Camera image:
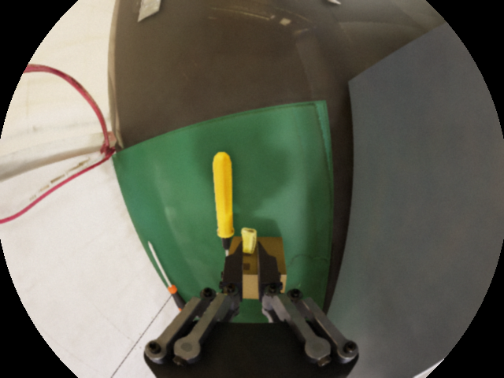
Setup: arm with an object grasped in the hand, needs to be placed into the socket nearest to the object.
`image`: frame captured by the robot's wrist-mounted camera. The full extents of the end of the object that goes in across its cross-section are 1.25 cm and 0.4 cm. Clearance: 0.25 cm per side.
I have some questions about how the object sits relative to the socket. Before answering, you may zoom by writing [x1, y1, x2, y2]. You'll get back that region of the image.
[190, 190, 290, 290]
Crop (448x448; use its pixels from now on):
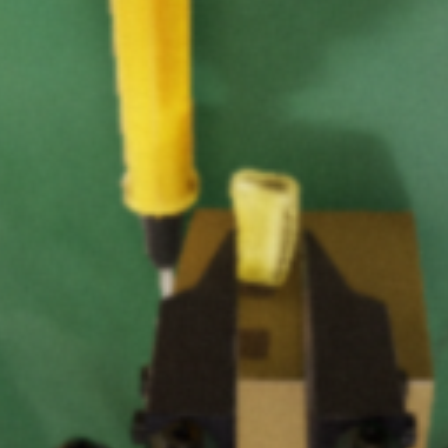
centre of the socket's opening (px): (237, 284)
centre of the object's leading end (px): (258, 276)
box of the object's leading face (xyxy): [233, 265, 283, 287]
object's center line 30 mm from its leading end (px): (268, 196)
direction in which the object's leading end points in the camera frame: [-0.08, 0.77, 0.63]
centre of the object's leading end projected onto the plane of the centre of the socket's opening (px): (259, 285)
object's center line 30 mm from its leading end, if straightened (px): (251, 161)
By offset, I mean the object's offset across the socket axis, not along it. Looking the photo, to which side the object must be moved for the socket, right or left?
Left
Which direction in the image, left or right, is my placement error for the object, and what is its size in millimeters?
Right, 4.9 mm
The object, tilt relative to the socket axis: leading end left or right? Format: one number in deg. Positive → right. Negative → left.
-4.8
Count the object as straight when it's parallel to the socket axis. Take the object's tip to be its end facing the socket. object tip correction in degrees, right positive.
4.8
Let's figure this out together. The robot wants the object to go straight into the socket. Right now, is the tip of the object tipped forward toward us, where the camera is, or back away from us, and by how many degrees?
Back away from us, 19.8 degrees.
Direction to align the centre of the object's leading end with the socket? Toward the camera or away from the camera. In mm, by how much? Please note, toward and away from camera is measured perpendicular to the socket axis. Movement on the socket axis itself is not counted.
away, 0.8 mm
